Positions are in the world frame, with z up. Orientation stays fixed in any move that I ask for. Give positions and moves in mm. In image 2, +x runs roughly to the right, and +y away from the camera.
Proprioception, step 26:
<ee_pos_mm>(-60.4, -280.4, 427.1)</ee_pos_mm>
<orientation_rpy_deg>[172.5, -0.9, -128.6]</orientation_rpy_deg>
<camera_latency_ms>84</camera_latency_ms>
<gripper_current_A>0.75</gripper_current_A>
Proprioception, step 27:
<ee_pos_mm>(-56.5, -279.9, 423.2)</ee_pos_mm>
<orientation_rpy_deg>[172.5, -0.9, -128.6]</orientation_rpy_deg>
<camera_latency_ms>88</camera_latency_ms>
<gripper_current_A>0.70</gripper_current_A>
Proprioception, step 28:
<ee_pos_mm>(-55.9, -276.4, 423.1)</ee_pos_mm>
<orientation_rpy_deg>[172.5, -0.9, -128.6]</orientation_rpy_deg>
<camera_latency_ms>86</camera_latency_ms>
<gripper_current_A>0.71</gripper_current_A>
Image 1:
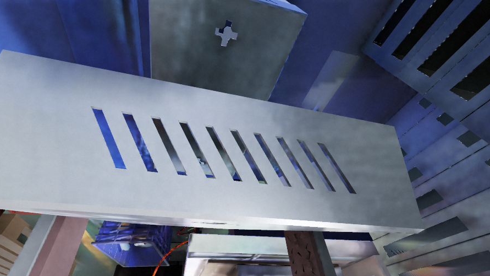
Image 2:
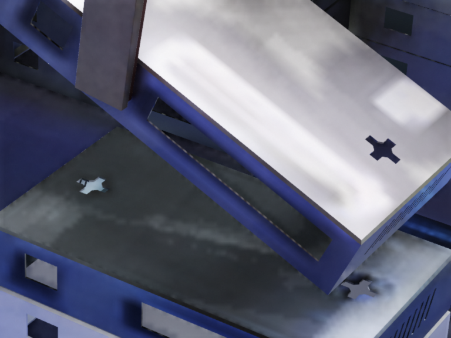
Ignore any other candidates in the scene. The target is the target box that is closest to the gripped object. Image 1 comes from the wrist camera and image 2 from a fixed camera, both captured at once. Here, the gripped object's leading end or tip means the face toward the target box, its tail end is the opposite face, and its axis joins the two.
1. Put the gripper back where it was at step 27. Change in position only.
(-0.6, -3.5, 0.1)

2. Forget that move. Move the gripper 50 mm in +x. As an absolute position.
(-5.9, -276.4, 423.1)
